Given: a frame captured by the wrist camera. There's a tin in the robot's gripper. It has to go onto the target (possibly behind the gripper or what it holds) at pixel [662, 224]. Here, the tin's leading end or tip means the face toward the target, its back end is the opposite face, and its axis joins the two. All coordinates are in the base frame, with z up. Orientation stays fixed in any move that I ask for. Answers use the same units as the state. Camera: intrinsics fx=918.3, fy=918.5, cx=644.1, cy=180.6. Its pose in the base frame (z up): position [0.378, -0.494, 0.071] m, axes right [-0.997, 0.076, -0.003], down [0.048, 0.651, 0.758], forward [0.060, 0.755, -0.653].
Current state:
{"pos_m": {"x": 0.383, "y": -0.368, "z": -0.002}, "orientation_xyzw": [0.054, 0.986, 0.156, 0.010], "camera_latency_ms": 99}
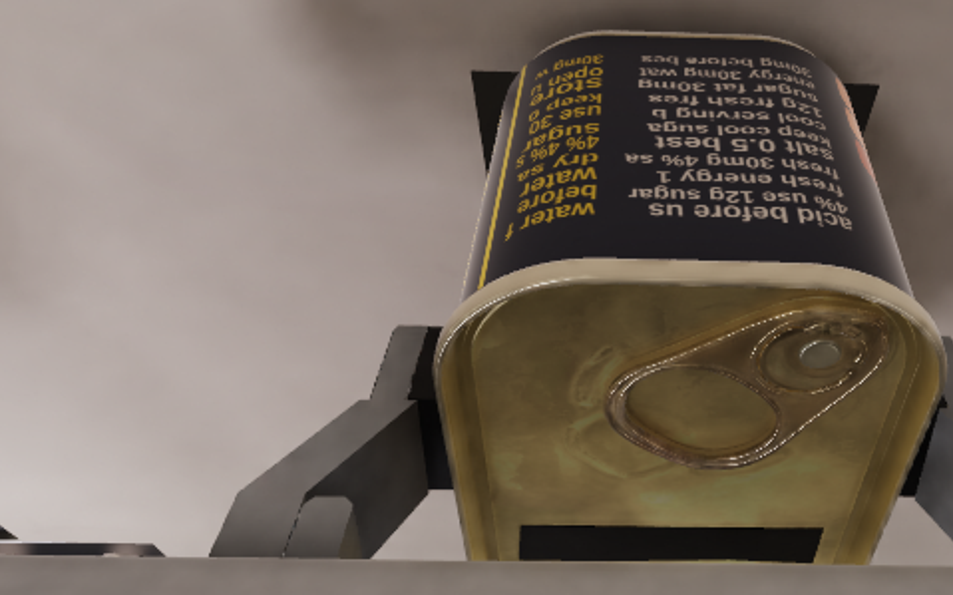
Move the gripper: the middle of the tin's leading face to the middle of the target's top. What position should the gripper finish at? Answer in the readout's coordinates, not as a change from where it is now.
{"x": 0.383, "y": -0.369, "z": -0.009}
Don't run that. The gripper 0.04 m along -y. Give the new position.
{"x": 0.383, "y": -0.408, "z": -0.002}
